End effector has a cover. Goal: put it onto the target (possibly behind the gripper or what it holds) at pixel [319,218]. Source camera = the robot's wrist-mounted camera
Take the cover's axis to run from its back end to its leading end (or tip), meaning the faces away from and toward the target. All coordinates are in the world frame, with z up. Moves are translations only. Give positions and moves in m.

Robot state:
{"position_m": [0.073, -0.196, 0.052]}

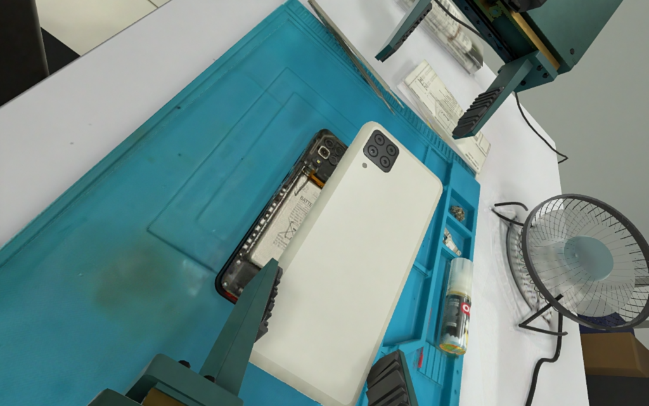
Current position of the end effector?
[0.073, -0.196, 0.052]
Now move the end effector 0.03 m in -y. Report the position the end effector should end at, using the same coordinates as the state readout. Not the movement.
[0.073, -0.226, 0.052]
